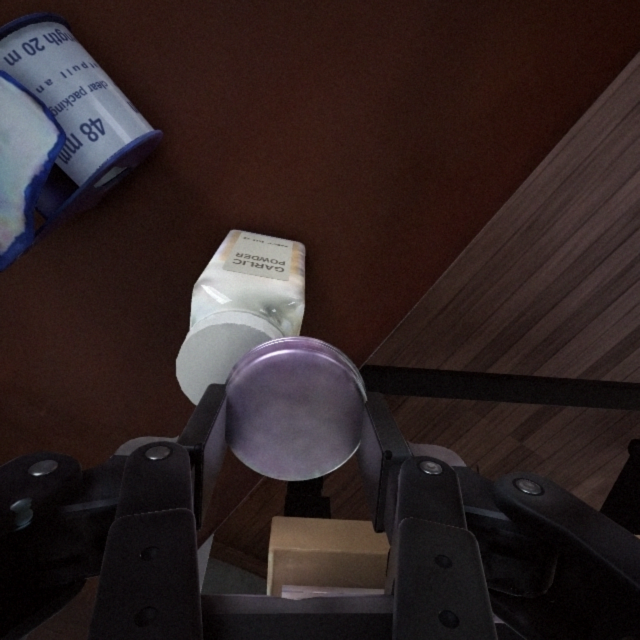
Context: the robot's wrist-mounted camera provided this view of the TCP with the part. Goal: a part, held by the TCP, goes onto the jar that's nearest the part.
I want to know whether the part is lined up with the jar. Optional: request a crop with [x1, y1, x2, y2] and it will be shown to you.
[80, 190, 440, 550]
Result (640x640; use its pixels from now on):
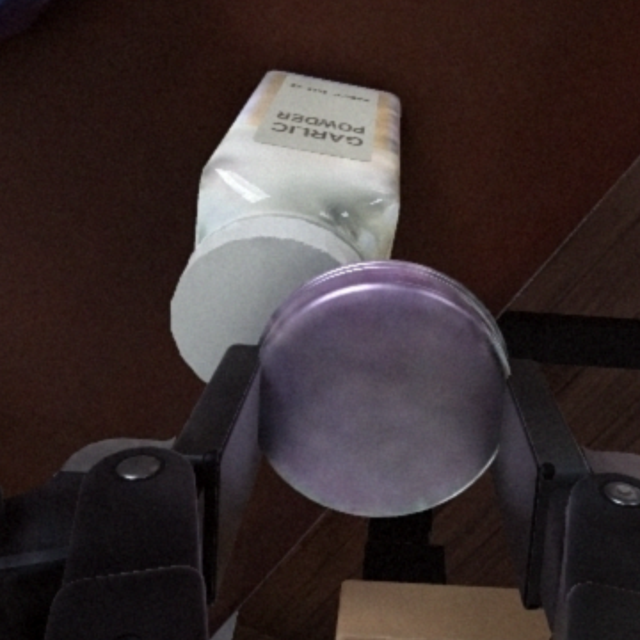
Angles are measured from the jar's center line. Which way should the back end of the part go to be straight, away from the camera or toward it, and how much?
Away from the camera, 11 degrees.
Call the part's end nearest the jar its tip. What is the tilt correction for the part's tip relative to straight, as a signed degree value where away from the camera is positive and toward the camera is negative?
-11°
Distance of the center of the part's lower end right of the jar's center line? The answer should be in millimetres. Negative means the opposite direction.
21
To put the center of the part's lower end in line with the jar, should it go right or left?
Left
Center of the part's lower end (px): (382, 377)
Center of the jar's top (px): (273, 327)
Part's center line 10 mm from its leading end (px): (382, 405)
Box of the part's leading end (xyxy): [254, 258, 508, 487]
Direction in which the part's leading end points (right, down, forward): [-0.05, -0.26, 0.96]
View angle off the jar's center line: 35°
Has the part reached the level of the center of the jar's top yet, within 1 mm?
No
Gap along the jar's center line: 14 mm
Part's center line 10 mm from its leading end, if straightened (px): (380, 415)
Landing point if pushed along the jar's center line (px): (384, 334)
